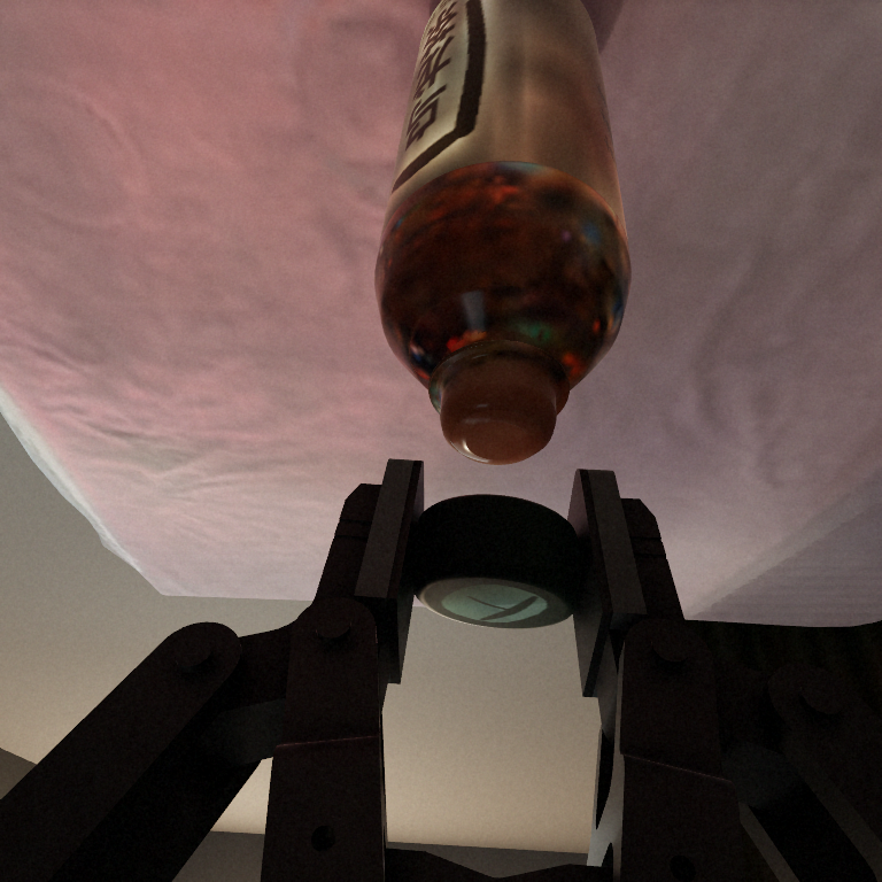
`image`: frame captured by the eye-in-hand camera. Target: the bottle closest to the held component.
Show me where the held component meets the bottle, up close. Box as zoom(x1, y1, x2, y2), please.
zoom(280, 290, 660, 670)
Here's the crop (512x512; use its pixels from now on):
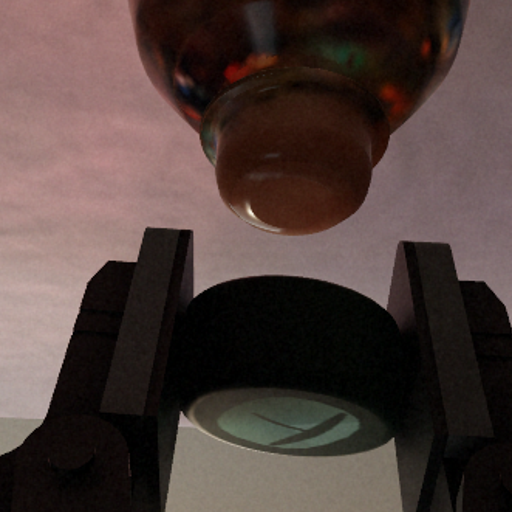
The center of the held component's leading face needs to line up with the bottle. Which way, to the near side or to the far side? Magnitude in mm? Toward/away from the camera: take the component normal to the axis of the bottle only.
4.1 mm to the far side
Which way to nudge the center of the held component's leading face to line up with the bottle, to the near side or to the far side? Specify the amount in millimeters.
4.1 mm to the far side
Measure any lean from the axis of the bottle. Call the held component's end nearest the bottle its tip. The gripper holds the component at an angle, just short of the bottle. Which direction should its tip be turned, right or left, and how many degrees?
Left, 2.1 degrees
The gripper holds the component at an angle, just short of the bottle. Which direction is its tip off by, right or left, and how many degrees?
Right, 2.1 degrees
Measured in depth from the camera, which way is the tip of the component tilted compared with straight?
Toward the camera
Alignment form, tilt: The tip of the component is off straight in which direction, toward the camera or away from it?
The tip is off straight by 4.2° toward the camera.
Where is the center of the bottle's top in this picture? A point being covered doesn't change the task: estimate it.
[293, 204]
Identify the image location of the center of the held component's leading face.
[290, 319]
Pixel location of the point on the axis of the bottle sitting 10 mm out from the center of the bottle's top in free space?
[293, 255]
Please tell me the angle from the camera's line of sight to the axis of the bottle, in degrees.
52.8
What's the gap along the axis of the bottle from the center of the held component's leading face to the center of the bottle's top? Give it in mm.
23.9 mm
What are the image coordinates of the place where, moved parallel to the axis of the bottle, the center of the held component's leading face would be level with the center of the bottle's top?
[291, 189]
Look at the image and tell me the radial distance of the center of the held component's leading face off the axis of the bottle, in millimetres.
4.1
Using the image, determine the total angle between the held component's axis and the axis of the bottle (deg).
4.7
